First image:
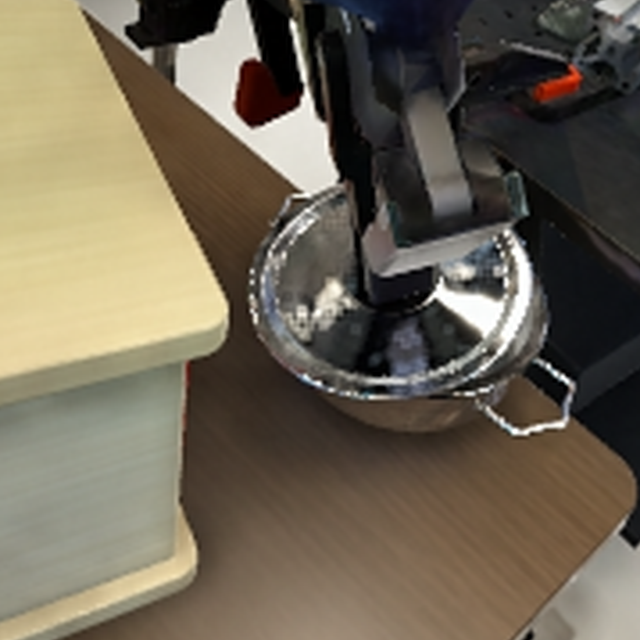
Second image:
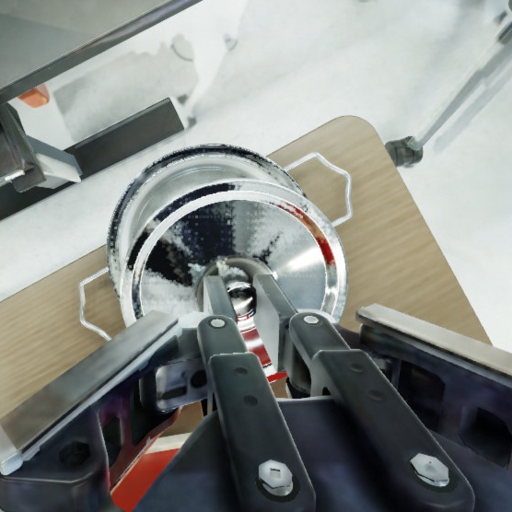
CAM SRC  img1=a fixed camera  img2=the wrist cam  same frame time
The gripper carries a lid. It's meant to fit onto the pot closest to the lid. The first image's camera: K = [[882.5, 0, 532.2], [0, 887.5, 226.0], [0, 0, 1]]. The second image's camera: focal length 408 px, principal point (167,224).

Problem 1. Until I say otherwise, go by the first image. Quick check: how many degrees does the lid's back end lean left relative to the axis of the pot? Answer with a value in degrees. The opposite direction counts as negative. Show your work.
Leading end at (393,279)
10 mm back along its center line: (392,261)
If it were straight, that would be at (398,258)
The difference has a component of 5.2 px left
At about 2.96 px/mm, that's 5.2 / 2.96 = 1.8 mm
Its back end leans asin(1.8 / 10) = 10° that way, so its leading end points right
Final answer: 10
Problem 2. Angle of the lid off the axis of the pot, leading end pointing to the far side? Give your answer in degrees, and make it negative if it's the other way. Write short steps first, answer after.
Leading end at (393,279)
10 mm back along its center line: (392,261)
If it were straight, that would be at (398,258)
The difference has a component of 3.7 px to the near side
At about 1.95 px/mm, that's 3.7 / 1.95 = 1.9 mm
Its back end leans asin(1.9 / 10) = 11° that way, so its leading end points to the far side
Final answer: 11
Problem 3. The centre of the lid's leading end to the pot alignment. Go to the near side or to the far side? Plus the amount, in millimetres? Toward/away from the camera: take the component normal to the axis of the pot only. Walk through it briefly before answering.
Leading end at (393,279), pot at (420,289)
Gap along the axis ≈ 14.8 mm
Pushed straight on, it lands at (386,309)
Its miss has a component of 27.3 px to the near side
Scale that way ≈ 1.91 px/mm
Offset = 27.3 / 1.91 = 14.3 mm
Final answer: 14.3 mm to the far side
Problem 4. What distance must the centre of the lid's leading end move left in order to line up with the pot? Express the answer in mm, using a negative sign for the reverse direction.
-10.2
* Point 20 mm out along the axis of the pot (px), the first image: (431,249)
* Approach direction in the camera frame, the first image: [-0.27, 0.75, 0.60]
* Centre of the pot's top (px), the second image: (212,251)
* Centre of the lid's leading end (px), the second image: (233,290)
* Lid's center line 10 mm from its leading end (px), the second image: (238,300)
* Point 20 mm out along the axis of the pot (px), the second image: (214,255)
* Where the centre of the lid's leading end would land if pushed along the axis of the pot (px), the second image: (230,284)
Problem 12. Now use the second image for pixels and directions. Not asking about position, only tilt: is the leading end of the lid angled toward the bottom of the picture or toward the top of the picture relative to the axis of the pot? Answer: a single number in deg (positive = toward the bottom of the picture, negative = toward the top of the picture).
-14
